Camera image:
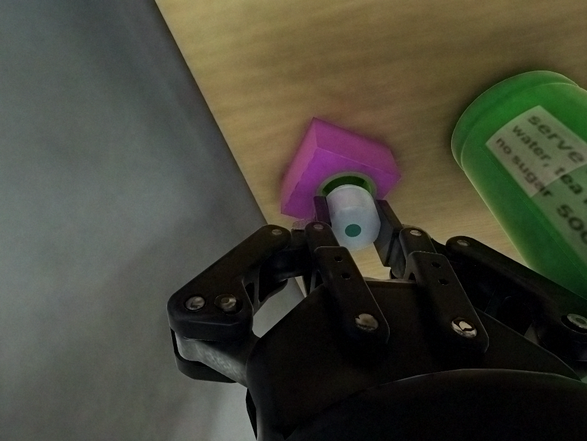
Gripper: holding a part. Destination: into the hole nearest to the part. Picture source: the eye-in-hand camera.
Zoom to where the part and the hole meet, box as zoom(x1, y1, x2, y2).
zoom(280, 140, 390, 250)
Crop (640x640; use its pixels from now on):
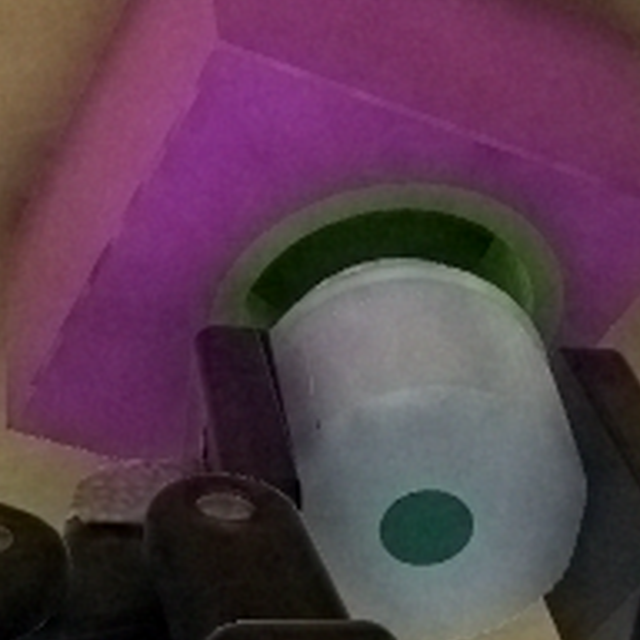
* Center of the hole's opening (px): (384, 324)
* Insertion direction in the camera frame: [-0.02, -0.74, 0.68]
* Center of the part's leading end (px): (390, 365)

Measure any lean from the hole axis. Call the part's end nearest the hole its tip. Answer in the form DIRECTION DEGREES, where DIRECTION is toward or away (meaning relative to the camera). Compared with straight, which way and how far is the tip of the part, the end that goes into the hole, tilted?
away 13

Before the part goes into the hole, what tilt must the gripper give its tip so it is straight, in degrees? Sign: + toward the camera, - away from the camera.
+13°
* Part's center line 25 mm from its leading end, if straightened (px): (427, 548)
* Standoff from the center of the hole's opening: 6 mm

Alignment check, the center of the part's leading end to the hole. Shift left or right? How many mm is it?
0 mm
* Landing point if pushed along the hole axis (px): (382, 328)
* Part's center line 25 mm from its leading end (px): (421, 504)
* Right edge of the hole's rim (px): (532, 292)
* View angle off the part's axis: 32°
